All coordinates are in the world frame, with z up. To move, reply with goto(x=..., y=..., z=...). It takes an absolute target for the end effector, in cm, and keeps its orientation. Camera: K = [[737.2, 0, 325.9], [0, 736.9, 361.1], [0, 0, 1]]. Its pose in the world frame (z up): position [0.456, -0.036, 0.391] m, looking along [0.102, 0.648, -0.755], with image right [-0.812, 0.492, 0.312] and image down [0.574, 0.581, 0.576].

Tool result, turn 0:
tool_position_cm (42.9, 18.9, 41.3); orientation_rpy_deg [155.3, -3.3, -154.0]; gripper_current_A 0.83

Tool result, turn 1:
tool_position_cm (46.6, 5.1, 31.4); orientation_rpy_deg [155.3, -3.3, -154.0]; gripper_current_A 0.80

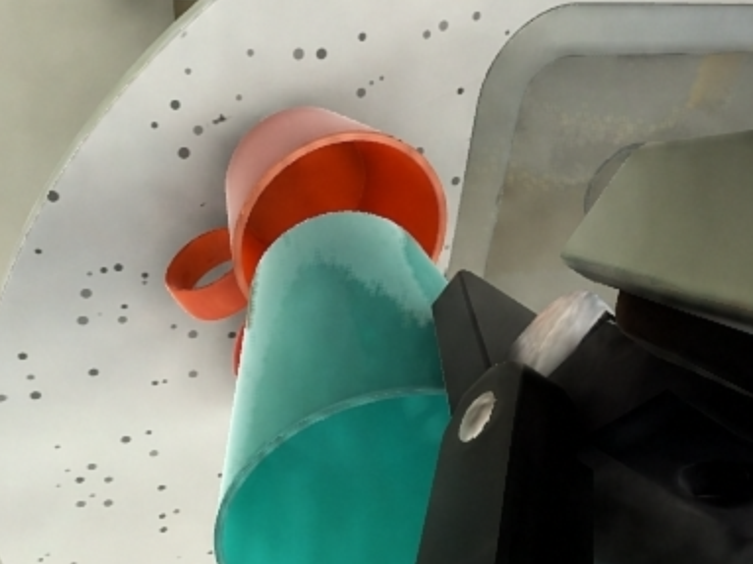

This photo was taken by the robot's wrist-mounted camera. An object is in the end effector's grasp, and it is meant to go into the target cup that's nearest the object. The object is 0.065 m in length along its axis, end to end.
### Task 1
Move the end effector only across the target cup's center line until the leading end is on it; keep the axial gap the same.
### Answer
goto(x=45.9, y=6.8, z=31.4)

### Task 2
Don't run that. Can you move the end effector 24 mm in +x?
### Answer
goto(x=49.0, y=5.1, z=31.4)

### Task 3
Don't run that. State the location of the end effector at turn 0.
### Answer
(42.9, 18.9, 41.3)

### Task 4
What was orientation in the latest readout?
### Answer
[155.3, -3.3, -154.0]
